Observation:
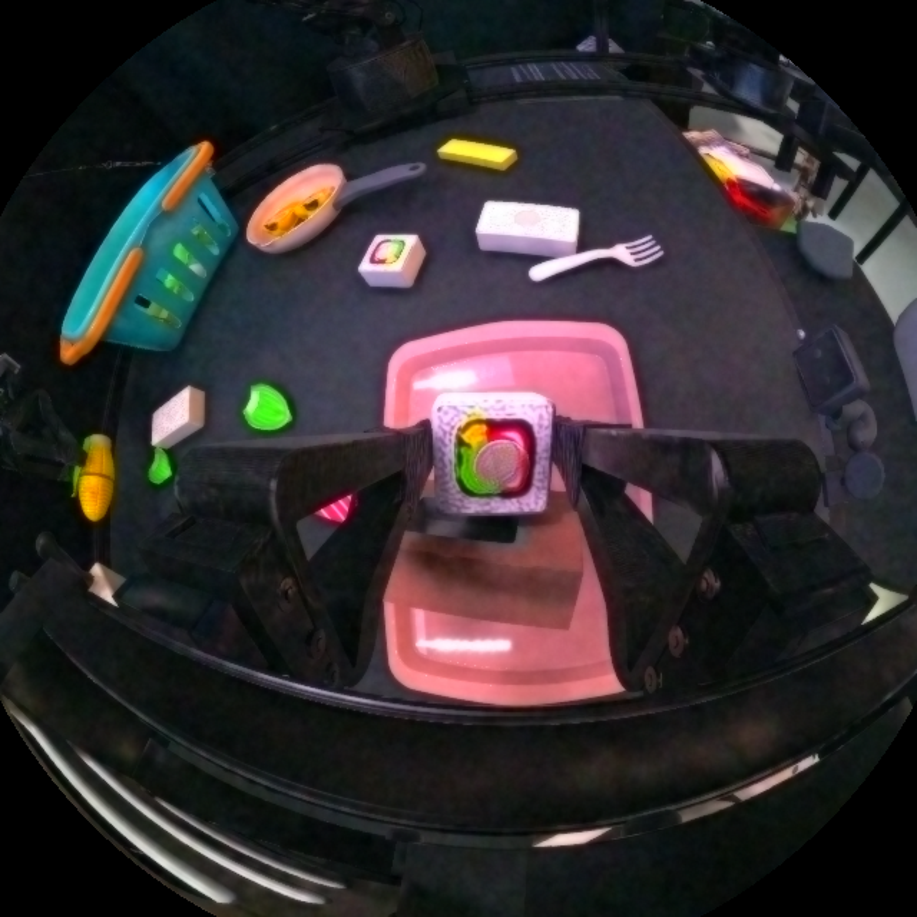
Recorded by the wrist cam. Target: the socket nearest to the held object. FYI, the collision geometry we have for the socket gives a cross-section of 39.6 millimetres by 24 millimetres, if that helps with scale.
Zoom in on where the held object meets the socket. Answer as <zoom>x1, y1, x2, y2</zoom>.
<zoom>380, 350, 660, 630</zoom>
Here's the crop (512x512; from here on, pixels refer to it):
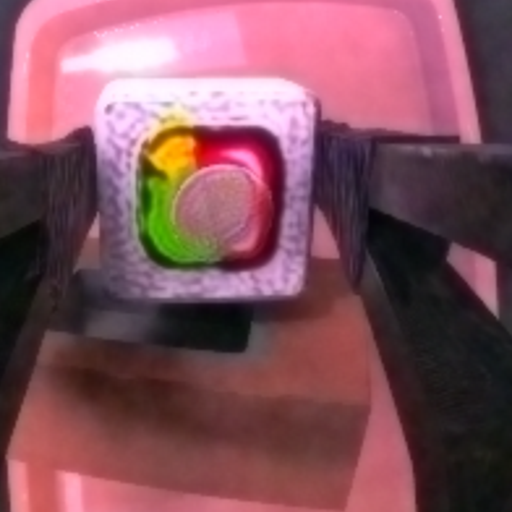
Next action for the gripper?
Swing the held object's back end 8° closer to the camera, pivoting on its leading end. Twist it 15° clockwise, as seen from its back end. Shift the held object 0.0096 m left. Then push it straight in.
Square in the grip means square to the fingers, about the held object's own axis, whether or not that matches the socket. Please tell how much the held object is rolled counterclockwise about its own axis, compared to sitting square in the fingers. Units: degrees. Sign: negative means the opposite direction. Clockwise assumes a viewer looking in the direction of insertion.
6
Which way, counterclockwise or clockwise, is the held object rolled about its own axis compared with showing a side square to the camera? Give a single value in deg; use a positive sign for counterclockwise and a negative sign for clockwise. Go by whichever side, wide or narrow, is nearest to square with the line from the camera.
6
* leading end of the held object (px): [201, 282]
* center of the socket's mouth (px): [152, 307]
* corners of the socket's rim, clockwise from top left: [78, 267], [258, 286], [245, 355], [36, 328]
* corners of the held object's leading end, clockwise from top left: [110, 263], [282, 261], [306, 303], [104, 306]
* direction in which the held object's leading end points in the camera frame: [0.01, 0.96, 0.27]
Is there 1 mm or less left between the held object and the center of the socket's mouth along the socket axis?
no
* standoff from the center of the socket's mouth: 0.0060 m
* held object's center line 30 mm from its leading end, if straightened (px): [203, 133]
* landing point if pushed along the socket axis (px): [201, 308]
